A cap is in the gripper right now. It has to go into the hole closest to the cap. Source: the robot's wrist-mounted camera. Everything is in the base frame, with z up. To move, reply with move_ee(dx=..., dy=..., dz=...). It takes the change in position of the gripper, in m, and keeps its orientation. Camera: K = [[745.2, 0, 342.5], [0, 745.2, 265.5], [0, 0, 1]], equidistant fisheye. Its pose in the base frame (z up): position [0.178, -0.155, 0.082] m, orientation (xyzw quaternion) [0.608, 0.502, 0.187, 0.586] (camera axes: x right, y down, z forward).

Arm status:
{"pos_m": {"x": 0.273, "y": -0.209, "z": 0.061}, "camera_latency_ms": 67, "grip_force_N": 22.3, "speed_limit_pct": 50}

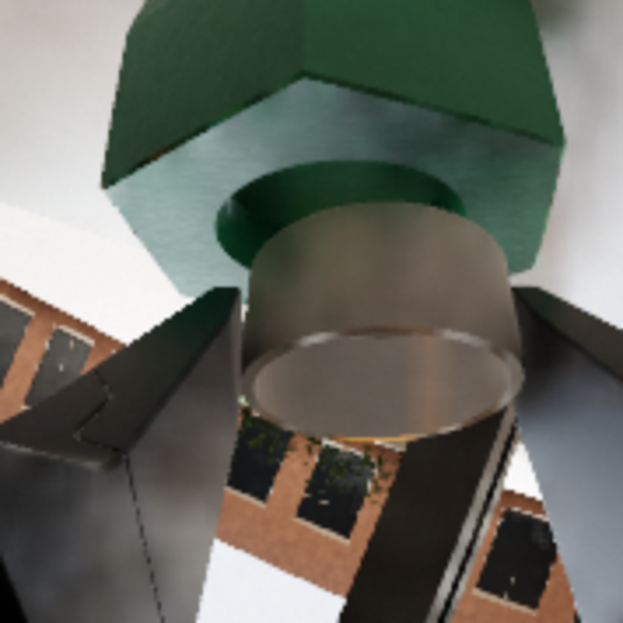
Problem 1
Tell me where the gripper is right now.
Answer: {"x": 0.273, "y": -0.209, "z": 0.061}
